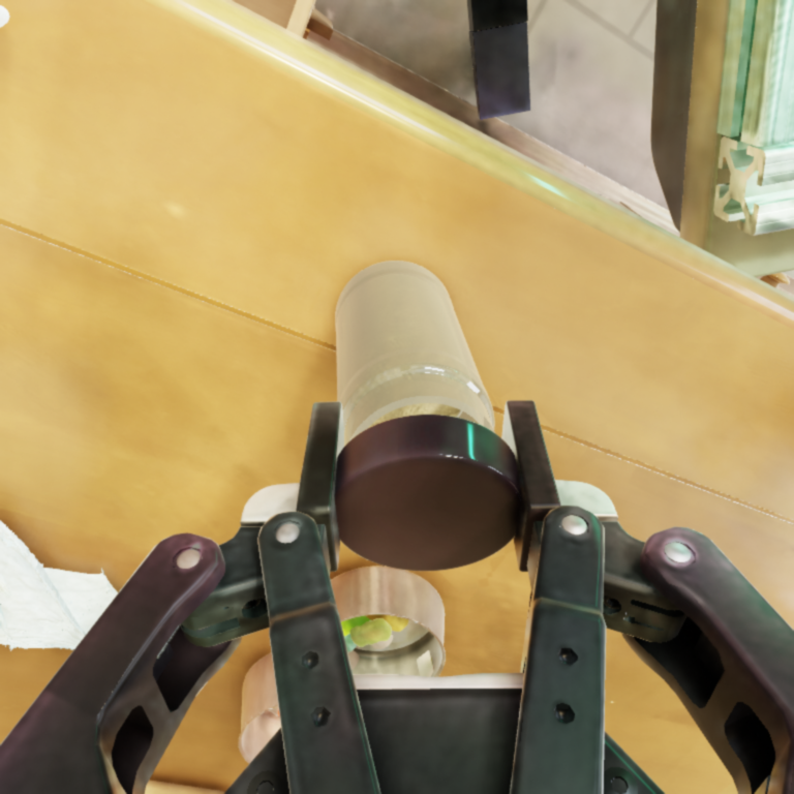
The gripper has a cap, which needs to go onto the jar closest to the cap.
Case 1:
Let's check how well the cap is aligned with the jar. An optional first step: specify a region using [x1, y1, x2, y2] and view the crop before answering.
[270, 320, 560, 610]
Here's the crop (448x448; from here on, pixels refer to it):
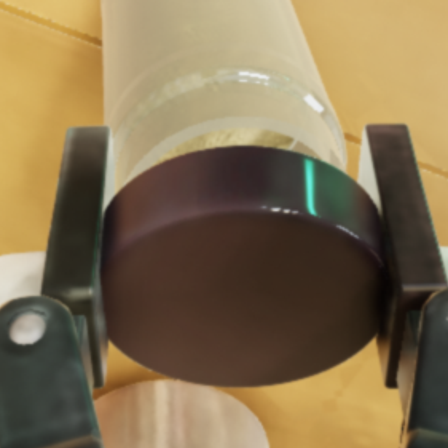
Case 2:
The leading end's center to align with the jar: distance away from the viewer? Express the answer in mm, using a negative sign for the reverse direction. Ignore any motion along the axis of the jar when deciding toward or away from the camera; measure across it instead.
+0.2
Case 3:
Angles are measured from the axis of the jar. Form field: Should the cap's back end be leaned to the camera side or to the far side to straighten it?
The back end should be leaned 10.4° to the camera side.
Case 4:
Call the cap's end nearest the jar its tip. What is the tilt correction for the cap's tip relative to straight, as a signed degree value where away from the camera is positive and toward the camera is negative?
+10.4°
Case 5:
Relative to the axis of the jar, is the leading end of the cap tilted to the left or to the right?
right
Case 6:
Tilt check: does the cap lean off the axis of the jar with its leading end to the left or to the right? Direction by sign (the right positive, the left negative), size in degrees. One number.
+7.0
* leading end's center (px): (239, 244)
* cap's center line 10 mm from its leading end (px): (241, 297)
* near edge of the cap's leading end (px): (216, 145)
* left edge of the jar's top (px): (117, 241)
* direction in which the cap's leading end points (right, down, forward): [0.00, -0.69, 0.72]
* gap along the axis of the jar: 6.9 mm
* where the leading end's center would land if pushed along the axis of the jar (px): (234, 217)
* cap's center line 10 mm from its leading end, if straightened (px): (248, 288)
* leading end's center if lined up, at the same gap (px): (240, 245)
